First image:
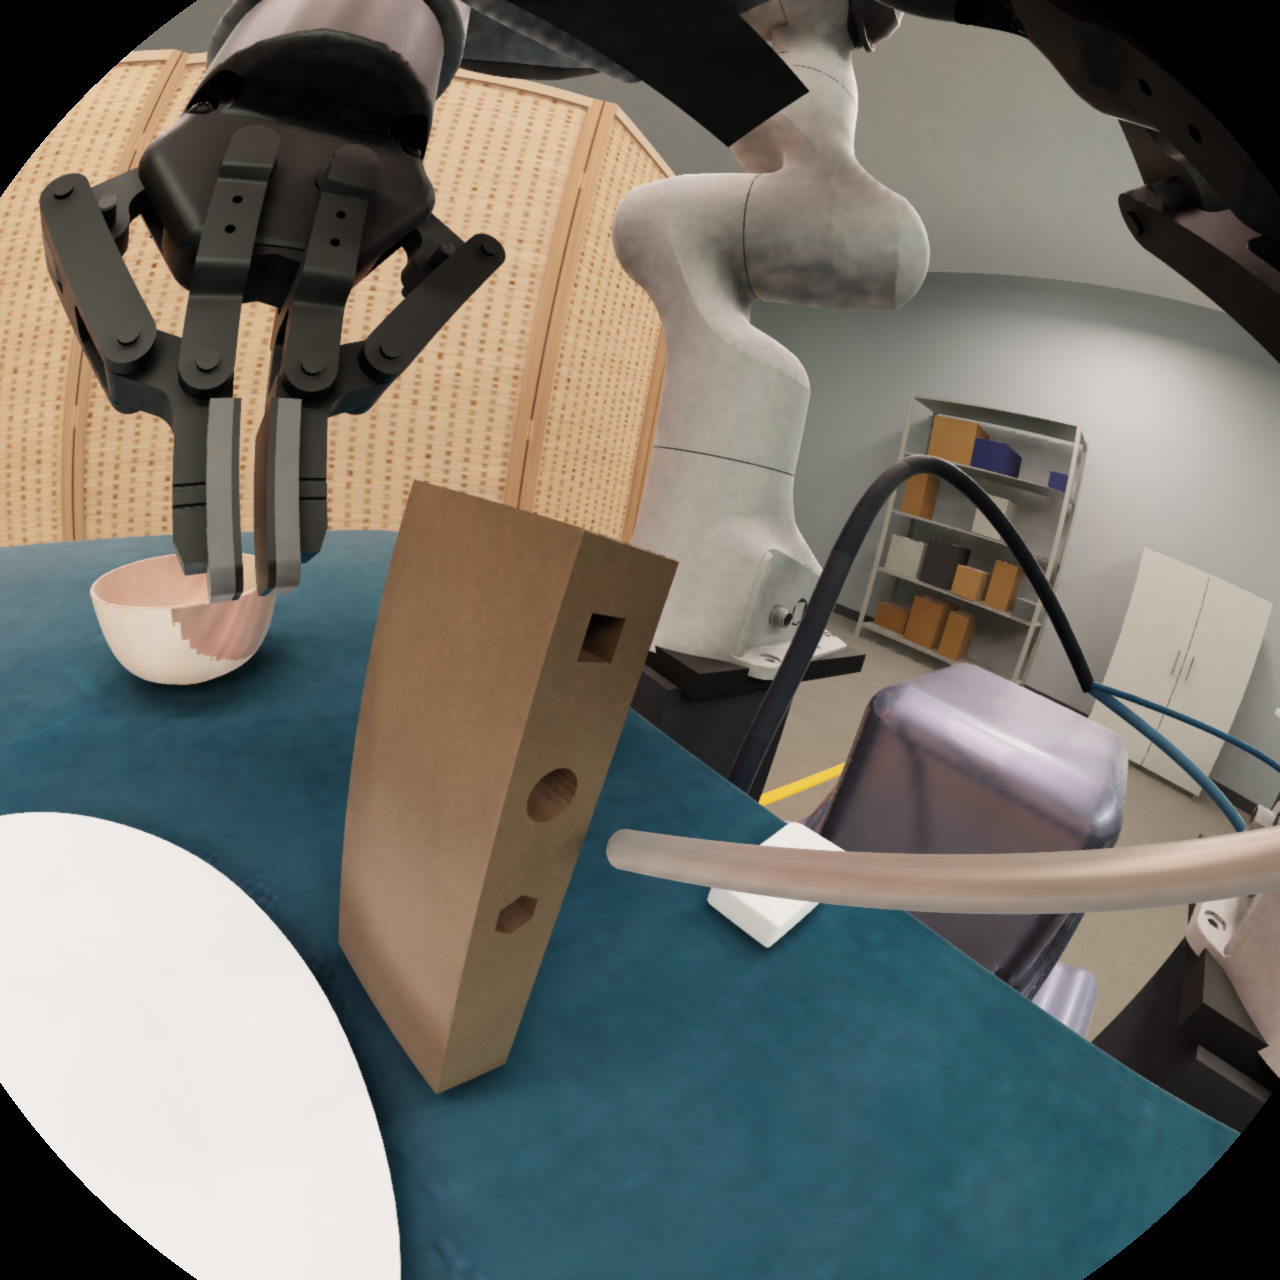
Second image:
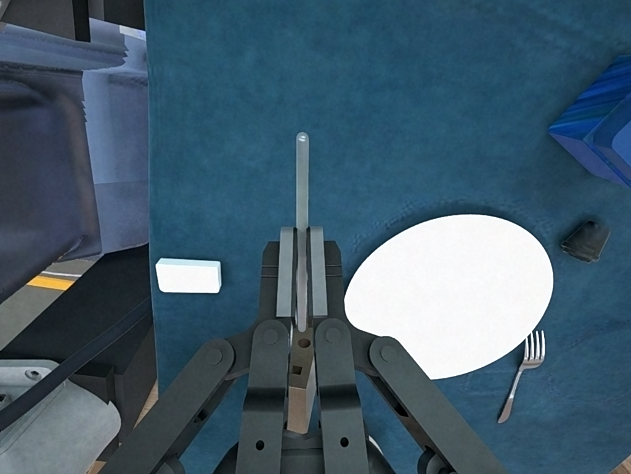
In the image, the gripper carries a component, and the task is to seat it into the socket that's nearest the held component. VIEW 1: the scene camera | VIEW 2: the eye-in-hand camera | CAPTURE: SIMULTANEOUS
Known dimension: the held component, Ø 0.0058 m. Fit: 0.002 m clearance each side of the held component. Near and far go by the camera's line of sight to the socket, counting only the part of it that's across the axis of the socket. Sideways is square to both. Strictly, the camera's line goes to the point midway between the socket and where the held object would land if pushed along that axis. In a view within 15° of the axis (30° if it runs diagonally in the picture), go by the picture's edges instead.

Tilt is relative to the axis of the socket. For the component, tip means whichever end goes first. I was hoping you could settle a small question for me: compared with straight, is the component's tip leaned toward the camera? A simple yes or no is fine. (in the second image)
No
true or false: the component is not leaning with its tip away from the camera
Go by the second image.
false
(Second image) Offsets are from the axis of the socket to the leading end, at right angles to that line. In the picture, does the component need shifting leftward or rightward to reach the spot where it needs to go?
It needs shifting rightward.
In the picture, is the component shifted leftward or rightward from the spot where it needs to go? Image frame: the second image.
It's shifted leftward.
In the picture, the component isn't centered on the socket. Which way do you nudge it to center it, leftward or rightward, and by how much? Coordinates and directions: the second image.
Rightward, 1.7 mm
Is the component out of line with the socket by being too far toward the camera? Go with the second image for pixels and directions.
No
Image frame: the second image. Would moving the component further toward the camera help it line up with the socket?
Yes
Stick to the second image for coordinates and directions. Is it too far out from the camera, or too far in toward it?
Too far out from the camera, 1.7 mm.
